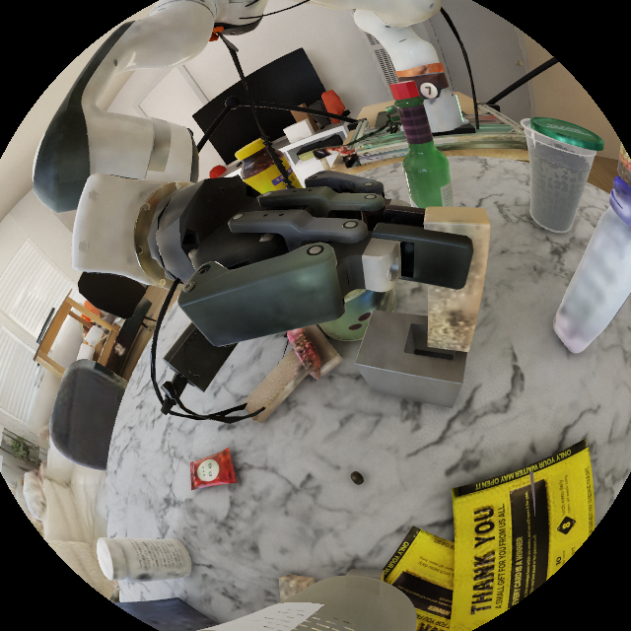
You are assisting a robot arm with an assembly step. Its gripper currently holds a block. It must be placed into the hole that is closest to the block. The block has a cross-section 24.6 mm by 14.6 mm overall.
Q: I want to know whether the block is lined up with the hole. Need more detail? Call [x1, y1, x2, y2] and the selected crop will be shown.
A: [340, 210, 550, 420]
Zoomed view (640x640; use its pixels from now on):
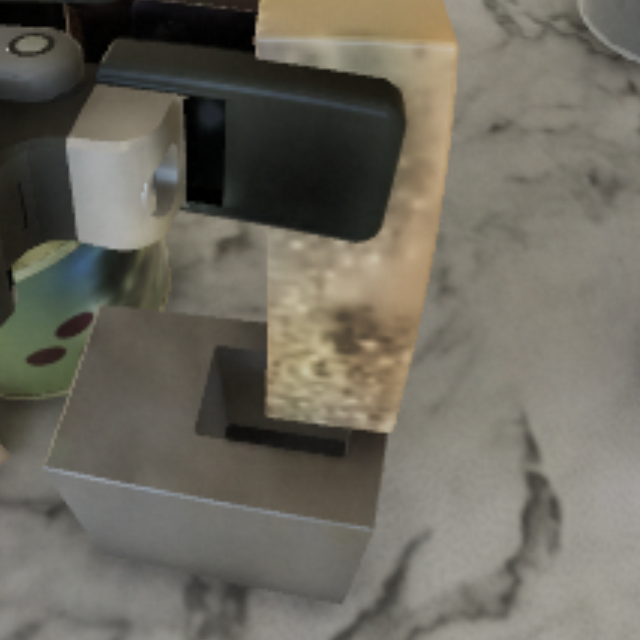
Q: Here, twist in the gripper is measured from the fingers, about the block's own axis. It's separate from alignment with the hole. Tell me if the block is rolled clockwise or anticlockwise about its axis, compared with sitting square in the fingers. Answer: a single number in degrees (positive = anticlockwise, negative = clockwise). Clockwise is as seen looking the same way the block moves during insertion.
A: +2
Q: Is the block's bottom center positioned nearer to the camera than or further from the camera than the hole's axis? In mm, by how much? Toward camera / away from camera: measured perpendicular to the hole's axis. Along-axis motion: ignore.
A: 0.7 mm nearer
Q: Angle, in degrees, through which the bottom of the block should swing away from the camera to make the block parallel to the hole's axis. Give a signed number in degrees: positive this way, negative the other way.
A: +9
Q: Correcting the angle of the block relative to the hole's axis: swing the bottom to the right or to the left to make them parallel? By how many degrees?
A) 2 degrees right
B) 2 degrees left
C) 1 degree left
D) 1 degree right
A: A
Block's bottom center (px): (332, 394)
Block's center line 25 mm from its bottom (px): (344, 302)
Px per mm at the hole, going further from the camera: 4.6
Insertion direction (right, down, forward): [0.41, 0.55, 0.73]
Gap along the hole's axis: 3.5 mm
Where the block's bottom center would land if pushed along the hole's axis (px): (331, 403)
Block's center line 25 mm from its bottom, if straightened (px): (338, 320)
